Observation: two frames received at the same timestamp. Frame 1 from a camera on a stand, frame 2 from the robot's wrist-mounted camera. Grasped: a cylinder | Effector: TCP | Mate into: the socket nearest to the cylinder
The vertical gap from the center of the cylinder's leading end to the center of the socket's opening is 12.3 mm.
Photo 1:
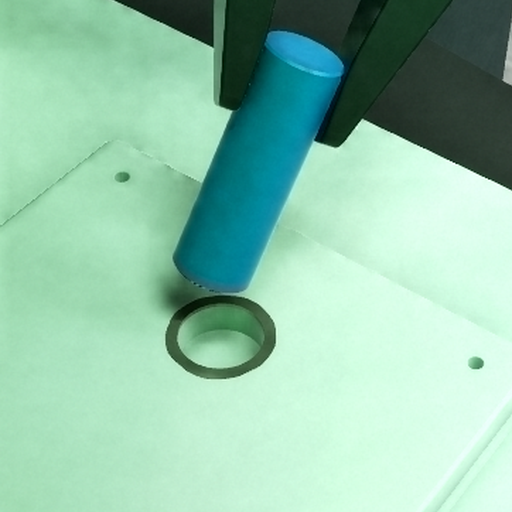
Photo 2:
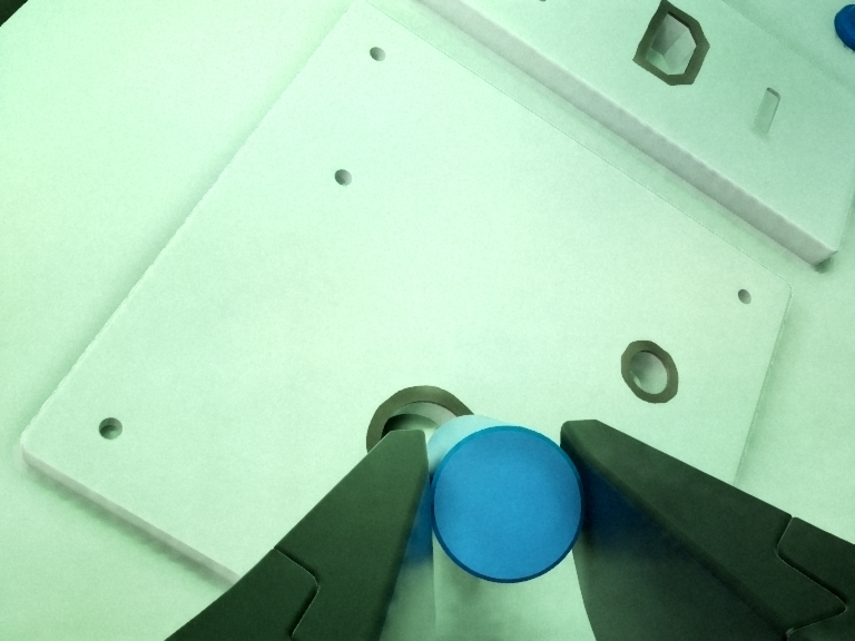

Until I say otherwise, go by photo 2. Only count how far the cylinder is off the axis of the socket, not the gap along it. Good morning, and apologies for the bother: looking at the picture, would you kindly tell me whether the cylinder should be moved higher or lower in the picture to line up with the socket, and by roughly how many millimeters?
Higher, by 5.5 mm

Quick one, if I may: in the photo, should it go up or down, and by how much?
Up, 5.5 mm

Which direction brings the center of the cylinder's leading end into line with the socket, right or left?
Left

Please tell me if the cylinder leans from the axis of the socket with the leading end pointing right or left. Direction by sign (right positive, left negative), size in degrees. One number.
18

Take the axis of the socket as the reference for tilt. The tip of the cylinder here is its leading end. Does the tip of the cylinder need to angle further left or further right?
Further left

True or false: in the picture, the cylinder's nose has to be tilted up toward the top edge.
False

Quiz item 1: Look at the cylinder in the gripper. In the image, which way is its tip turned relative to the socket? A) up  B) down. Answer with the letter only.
A
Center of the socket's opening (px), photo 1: (221, 335)
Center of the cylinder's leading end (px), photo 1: (211, 270)
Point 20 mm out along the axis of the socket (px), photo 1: (219, 265)
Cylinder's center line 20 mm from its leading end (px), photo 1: (247, 185)
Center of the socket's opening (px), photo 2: (428, 449)
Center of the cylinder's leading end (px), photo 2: (473, 466)
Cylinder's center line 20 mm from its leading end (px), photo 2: (483, 477)
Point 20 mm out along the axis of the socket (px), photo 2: (474, 417)
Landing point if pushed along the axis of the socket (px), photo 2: (444, 483)
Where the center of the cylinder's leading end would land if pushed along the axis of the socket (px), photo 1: (212, 313)

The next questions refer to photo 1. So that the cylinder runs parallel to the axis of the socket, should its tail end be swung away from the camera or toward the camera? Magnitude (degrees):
Toward, 15°

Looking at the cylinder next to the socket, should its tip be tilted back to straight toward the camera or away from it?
Its tip should be tilted back away from the camera.
